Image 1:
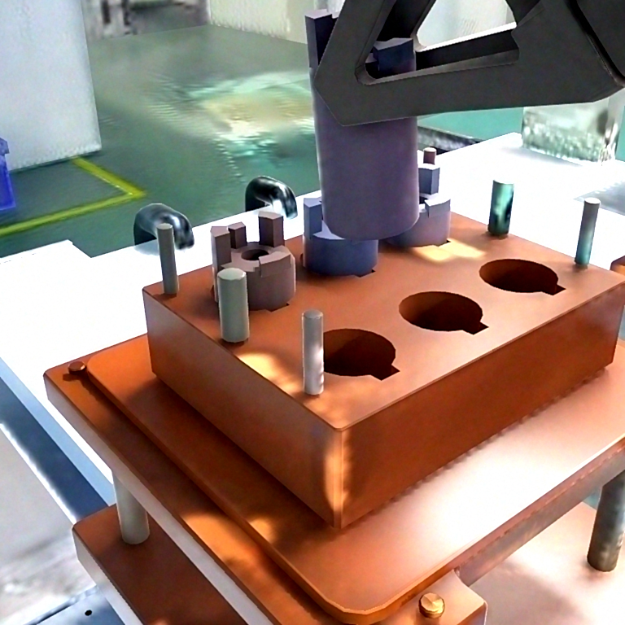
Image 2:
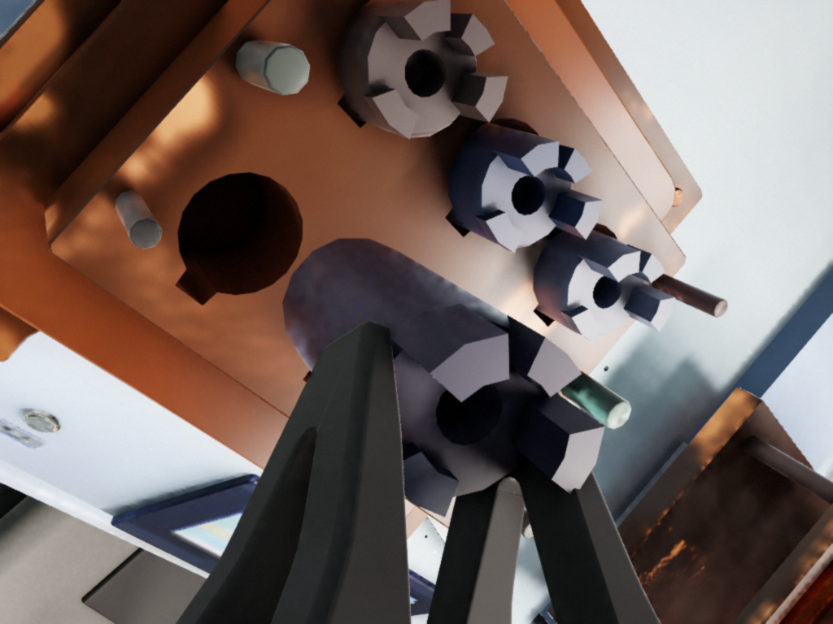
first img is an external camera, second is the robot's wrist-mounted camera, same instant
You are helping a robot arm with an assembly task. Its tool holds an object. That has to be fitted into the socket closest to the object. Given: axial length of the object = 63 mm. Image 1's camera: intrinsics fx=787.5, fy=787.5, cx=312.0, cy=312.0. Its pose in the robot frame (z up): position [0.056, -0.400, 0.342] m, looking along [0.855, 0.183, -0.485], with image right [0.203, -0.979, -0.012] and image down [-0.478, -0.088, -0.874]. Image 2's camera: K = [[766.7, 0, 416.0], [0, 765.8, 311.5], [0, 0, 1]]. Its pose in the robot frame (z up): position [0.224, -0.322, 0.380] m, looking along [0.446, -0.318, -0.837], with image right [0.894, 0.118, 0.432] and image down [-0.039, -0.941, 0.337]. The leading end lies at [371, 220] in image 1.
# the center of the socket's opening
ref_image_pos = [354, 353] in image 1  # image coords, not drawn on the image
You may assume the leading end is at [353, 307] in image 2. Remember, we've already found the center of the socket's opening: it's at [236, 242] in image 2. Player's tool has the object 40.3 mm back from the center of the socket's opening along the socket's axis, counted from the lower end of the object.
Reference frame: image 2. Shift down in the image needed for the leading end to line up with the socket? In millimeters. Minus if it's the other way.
-4.1
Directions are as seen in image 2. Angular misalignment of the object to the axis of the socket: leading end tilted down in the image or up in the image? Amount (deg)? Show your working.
Leading end at [353, 307]
50 mm back along its center line: [461, 404]
If it were straight, that would be at [482, 424]
The difference has a component of 23.8 px up in the image
At about 6.28 px/mm, that's 23.8 / 6.28 = 3.8 mm
Its rear end leans asin(3.8 / 50) = 4° that way, so its leading end points down in the image
Answer: down, 4°
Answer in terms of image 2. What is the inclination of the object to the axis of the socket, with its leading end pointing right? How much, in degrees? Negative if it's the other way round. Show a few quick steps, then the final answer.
Leading end at [353, 307]
50 mm back along its center line: [461, 404]
If it were straight, that would be at [482, 424]
The difference has a component of 21.2 px left
At about 6.43 px/mm, that's 21.2 / 6.43 = 3.3 mm
Its rear end leans asin(3.3 / 50) = 4° that way, so its leading end points right
Answer: 4
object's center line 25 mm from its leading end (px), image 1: [366, 142]
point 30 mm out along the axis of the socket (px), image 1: [356, 268]
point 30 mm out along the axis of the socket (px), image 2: [272, 281]
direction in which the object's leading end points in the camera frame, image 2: [-0.37, -0.28, 0.89]
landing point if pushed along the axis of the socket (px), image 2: [292, 251]
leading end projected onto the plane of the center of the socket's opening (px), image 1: [368, 333]
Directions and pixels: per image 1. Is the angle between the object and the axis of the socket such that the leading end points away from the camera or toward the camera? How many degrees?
away, 4°
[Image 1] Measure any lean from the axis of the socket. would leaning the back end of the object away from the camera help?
yes
